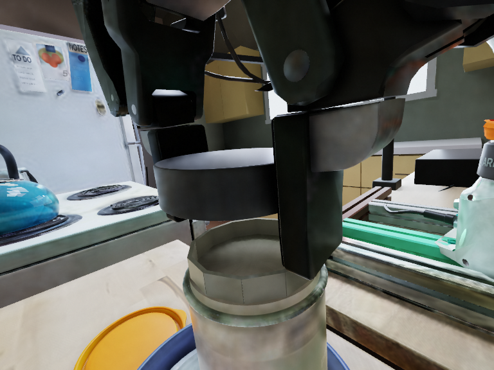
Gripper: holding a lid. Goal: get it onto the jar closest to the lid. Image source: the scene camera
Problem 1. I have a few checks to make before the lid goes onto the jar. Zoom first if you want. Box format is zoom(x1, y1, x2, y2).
zoom(140, 90, 400, 350)
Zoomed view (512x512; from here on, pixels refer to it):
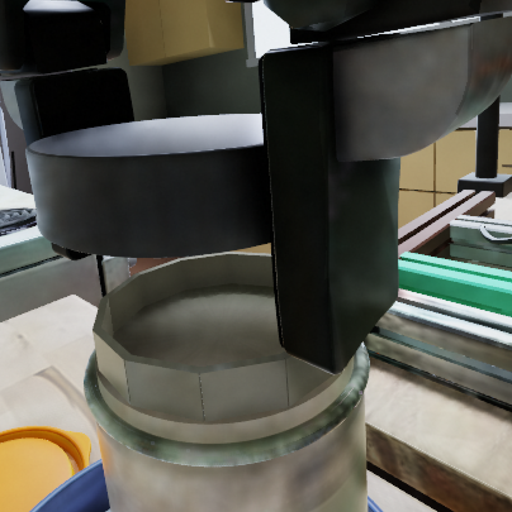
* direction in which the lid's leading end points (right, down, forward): [0.07, 0.97, 0.24]
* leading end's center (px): (190, 199)

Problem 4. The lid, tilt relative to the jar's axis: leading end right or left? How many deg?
left, 1 degree
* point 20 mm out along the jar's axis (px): (207, 185)
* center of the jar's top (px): (218, 295)
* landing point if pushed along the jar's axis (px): (200, 292)

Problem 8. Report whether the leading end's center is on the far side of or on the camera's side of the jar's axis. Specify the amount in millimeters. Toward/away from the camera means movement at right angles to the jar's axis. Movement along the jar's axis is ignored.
far side, 2.0 mm

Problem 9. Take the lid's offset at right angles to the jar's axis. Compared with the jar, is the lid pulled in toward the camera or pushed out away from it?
Pushed out

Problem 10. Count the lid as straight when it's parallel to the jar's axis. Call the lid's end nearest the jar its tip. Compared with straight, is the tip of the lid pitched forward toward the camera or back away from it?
The tip is pitched back away from the camera.

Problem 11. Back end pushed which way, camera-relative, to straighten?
Away from the camera.
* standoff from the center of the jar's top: 17.4 mm
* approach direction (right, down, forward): [0.10, 0.98, 0.20]
